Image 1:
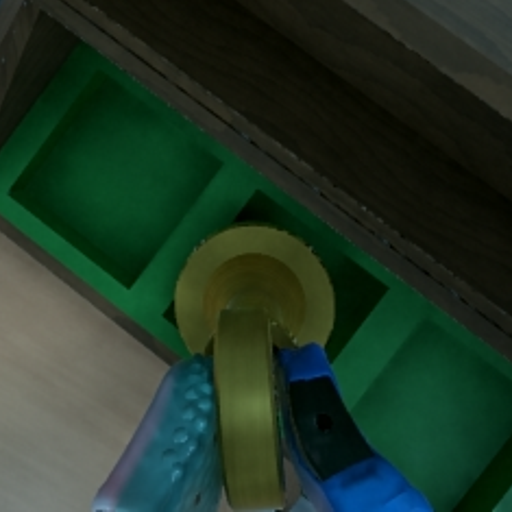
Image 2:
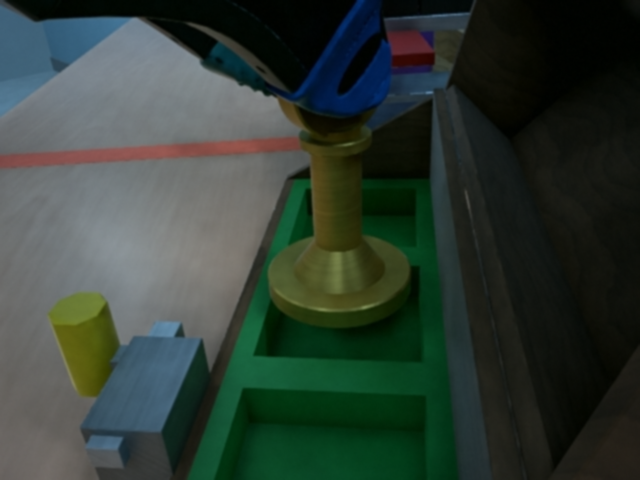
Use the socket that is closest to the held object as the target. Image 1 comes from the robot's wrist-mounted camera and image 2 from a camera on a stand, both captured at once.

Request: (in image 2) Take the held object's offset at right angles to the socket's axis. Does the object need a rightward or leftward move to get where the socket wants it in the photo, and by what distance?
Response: Rightward, 1.0 mm

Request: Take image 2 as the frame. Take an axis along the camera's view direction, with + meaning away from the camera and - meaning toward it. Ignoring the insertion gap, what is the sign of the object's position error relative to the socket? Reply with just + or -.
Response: +
